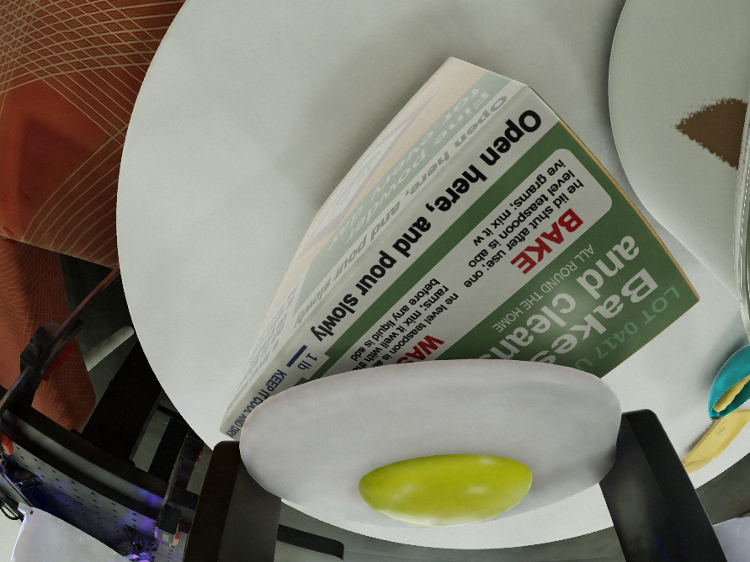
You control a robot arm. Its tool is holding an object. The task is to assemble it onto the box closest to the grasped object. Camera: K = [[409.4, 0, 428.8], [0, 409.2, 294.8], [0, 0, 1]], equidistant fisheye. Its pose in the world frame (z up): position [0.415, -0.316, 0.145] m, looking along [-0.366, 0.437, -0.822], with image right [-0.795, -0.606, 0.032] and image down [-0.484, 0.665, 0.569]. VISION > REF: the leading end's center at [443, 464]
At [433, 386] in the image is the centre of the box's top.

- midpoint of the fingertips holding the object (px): [435, 443]
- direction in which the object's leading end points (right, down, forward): [-0.05, -0.68, 0.73]
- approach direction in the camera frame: [-0.03, -0.57, 0.82]
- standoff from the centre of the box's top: 8 mm
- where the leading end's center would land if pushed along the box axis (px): [440, 431]
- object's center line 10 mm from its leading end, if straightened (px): [446, 511]
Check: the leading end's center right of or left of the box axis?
right
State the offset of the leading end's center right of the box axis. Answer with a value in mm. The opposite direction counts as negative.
1
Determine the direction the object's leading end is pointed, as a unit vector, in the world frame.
[0.11, -0.10, -0.99]
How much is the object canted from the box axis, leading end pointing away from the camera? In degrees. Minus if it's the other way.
-8
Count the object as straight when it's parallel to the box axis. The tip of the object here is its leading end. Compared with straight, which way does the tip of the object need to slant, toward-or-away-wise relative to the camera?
Away from the camera
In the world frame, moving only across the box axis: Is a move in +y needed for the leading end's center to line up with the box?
no
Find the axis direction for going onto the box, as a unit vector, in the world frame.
[0.00, 0.00, -1.00]
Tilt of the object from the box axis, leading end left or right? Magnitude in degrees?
1 degree left
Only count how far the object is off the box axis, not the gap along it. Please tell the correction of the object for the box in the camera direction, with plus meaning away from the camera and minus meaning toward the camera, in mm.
-13 mm
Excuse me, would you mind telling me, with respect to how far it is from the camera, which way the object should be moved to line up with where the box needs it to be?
Nearer the camera
